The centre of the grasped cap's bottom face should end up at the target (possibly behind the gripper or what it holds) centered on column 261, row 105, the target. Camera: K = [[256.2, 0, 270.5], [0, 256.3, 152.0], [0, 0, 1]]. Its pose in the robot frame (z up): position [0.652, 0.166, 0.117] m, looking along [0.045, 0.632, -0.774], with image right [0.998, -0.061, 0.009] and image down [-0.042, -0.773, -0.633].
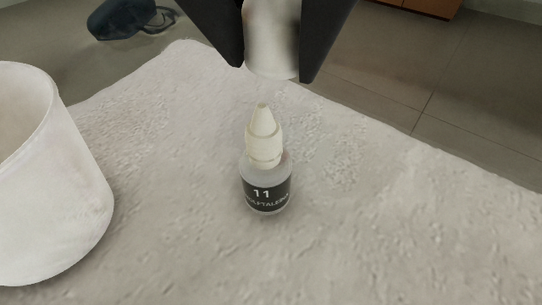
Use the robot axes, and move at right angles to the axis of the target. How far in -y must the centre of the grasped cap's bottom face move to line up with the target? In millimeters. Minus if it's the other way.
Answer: 6
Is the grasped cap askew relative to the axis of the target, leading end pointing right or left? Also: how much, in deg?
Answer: right, 0.4 degrees
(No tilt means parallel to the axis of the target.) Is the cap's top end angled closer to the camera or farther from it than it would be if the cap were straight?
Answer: It's angled closer to the camera.
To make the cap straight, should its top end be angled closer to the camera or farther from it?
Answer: It should be angled farther from the camera.
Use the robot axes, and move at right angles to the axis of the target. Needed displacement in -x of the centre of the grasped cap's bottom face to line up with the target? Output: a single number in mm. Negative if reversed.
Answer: 5
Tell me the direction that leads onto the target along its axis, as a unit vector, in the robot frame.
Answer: [0.00, 0.00, -1.00]
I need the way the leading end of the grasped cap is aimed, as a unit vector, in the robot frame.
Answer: [0.01, 0.04, -1.00]
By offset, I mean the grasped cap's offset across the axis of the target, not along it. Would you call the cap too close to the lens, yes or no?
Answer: No
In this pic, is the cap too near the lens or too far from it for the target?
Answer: Too far
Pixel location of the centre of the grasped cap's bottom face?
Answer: [277, 60]
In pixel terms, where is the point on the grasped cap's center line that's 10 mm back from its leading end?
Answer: [277, 26]
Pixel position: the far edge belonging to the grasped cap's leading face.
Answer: [276, 42]
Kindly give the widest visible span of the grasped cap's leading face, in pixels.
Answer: 66 px
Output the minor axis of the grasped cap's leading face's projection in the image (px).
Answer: 38 px
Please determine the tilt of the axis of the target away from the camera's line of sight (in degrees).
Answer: 49.7 degrees
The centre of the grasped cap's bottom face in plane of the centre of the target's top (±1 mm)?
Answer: no
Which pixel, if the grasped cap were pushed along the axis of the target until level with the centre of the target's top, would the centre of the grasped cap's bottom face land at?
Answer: [276, 94]
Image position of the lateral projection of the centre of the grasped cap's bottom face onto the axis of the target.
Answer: [261, 71]
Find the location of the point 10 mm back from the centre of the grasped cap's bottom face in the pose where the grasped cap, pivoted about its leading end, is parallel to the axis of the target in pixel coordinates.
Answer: [278, 25]
